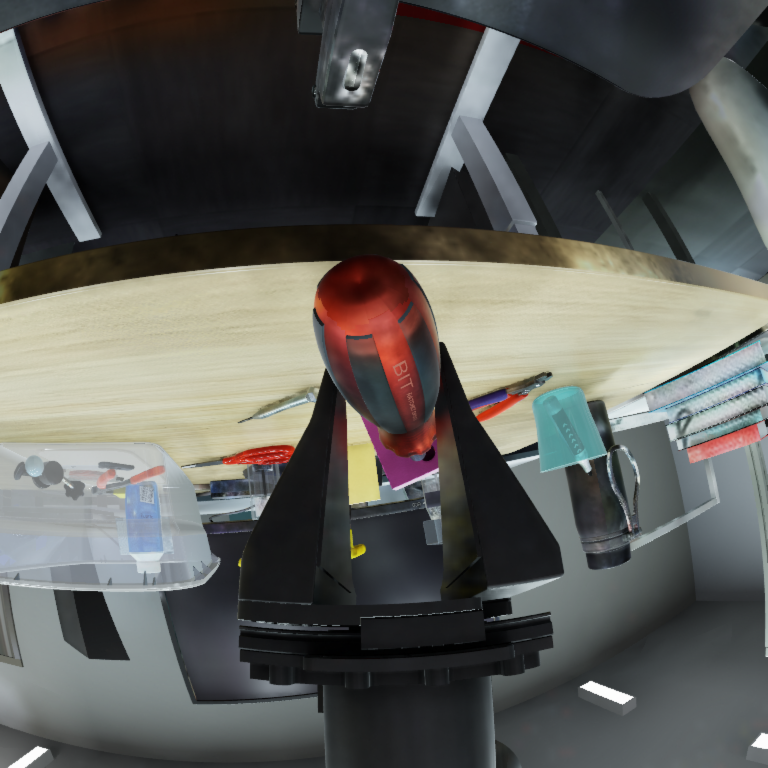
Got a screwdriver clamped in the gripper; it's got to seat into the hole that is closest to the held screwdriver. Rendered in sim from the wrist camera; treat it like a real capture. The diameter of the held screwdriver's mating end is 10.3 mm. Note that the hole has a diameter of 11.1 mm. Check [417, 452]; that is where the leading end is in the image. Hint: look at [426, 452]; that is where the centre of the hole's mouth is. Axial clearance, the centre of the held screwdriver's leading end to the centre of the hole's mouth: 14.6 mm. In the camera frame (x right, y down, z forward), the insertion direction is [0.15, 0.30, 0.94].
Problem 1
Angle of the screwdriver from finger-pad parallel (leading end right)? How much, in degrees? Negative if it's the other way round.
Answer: 8

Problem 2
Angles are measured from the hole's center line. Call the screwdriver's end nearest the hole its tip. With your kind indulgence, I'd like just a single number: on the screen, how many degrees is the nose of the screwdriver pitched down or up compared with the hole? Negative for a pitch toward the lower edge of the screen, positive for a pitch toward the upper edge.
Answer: -5°

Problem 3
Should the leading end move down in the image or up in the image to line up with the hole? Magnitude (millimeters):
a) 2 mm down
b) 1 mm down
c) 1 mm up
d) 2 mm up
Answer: d

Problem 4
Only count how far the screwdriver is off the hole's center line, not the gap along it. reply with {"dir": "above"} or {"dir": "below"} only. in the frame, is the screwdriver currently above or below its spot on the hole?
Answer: {"dir": "below"}
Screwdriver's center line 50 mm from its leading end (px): [409, 428]
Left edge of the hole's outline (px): [417, 452]
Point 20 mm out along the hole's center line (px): [424, 447]
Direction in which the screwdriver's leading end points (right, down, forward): [0.15, 0.39, 0.91]
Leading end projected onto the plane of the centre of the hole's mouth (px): [418, 455]
